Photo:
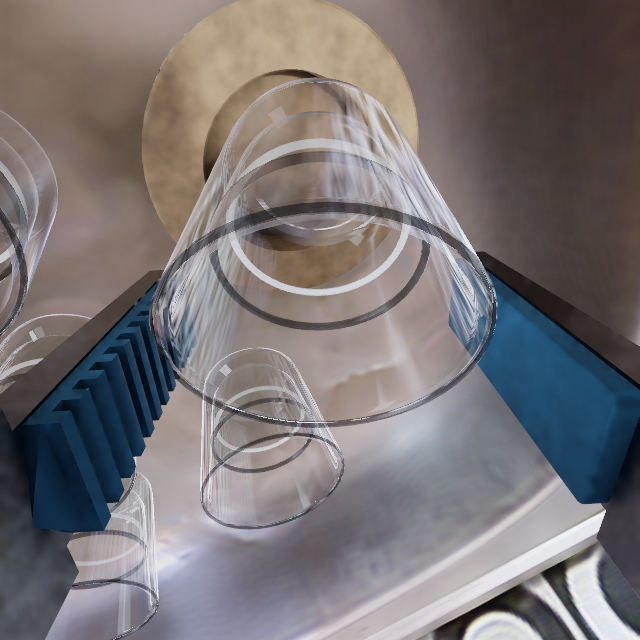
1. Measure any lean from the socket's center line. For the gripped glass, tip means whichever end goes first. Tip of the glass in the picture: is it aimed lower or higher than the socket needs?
higher
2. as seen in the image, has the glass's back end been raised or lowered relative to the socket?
it's been lowered.
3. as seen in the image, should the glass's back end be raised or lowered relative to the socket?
it should be raised.
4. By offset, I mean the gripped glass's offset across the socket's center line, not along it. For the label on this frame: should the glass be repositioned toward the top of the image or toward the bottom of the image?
Bottom
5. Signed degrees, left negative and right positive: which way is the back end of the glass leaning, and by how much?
-14.7°
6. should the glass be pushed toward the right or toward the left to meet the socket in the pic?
toward the left
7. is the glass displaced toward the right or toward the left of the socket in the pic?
toward the right
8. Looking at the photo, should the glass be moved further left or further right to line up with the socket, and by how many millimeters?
Further left, 4 mm
